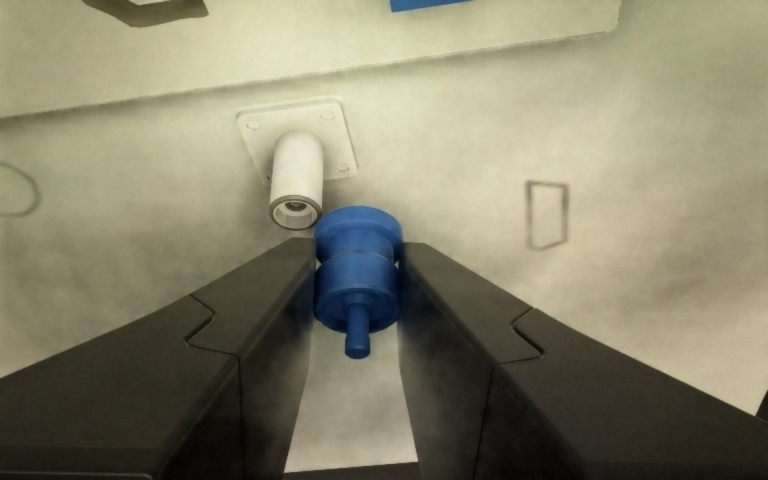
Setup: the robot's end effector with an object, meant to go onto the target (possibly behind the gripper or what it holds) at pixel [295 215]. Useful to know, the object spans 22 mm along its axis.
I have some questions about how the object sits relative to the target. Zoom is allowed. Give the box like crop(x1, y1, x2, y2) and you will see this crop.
crop(230, 110, 550, 430)
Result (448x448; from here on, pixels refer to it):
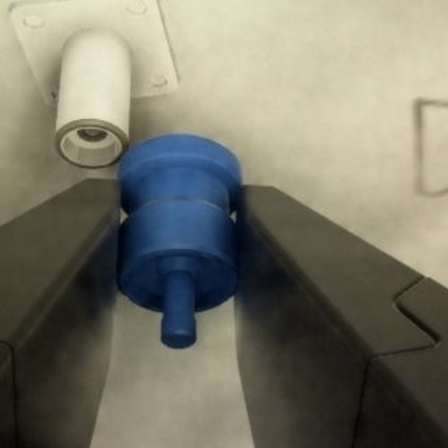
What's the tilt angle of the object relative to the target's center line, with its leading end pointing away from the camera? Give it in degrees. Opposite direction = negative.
0
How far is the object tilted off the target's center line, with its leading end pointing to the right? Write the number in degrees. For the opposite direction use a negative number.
0
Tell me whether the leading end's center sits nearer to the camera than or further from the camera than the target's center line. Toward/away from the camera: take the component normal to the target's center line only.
Further
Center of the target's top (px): [91, 147]
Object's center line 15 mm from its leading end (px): [178, 282]
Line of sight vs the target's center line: 50°
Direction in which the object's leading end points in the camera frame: [-0.02, -0.78, 0.63]
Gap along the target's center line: 1.4 mm
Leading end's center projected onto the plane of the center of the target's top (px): [179, 163]
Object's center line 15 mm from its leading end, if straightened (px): [179, 282]
